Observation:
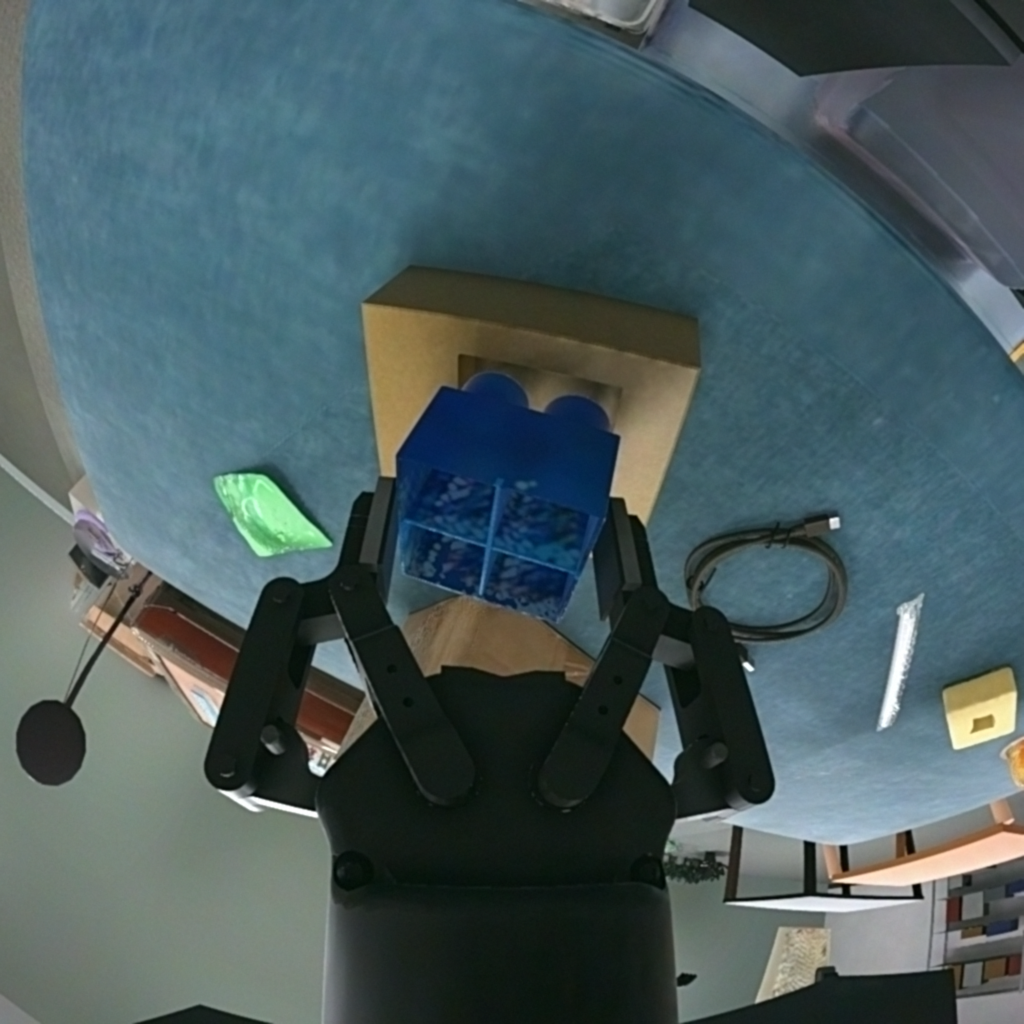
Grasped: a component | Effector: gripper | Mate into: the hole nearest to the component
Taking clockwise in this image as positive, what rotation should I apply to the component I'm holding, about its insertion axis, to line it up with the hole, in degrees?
-4.3°
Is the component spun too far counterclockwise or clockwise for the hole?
Clockwise
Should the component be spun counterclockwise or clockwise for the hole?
Counterclockwise
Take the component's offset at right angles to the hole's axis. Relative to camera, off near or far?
Near
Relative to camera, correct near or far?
Far
